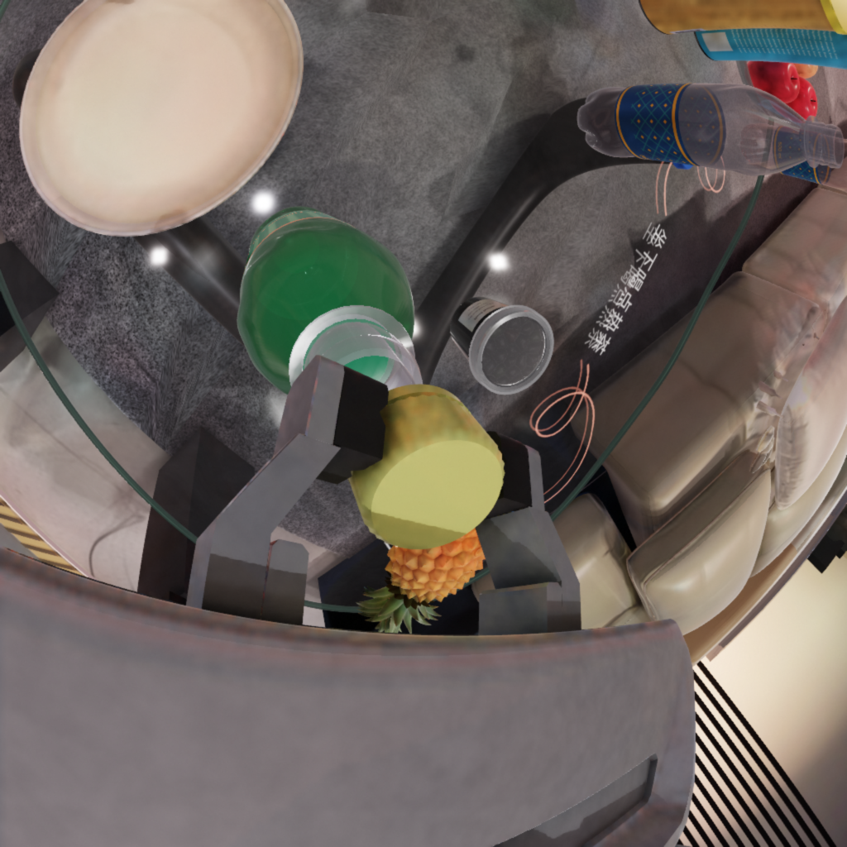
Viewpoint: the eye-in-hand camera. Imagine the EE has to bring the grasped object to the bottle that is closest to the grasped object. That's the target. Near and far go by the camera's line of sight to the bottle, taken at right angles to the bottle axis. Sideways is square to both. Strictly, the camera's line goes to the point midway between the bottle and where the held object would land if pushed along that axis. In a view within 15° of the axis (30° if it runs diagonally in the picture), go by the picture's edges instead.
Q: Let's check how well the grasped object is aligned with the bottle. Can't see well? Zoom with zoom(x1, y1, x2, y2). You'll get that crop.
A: zoom(250, 250, 520, 520)
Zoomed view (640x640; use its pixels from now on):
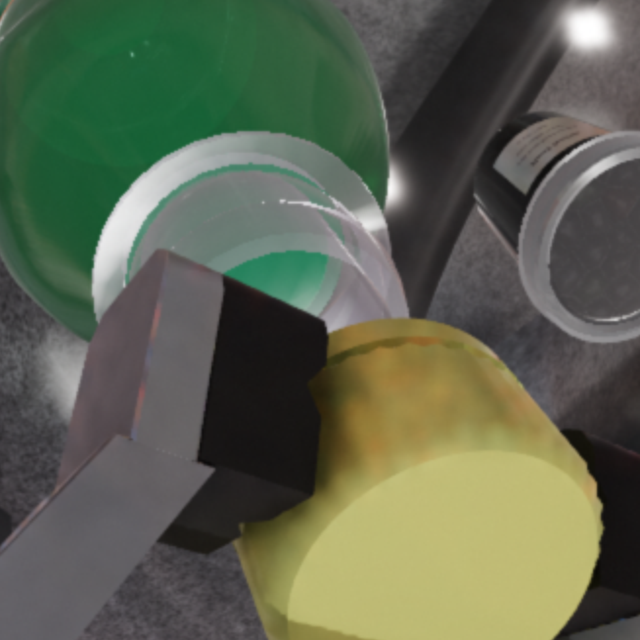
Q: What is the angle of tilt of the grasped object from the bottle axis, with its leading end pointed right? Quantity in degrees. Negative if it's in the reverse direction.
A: 0
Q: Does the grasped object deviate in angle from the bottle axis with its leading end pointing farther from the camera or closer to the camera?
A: farther
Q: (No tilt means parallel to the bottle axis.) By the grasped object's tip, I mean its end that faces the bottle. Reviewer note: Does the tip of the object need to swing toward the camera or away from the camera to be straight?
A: The tip needs to swing 2° toward the camera.
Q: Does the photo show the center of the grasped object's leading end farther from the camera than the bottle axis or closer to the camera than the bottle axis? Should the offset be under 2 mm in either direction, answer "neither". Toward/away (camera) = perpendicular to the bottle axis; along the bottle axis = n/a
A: farther
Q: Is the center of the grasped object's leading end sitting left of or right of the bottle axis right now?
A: right
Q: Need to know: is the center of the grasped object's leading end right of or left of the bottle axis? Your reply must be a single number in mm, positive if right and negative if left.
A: 2.9
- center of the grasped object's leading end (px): (377, 465)
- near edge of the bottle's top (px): (223, 248)
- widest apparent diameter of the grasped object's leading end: 321 px
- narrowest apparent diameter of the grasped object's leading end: 254 px
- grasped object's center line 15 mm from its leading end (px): (431, 560)
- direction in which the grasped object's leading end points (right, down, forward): [-0.33, -0.49, 0.81]
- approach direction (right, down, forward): [-0.35, -0.52, 0.78]
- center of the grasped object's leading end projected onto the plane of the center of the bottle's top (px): (361, 437)
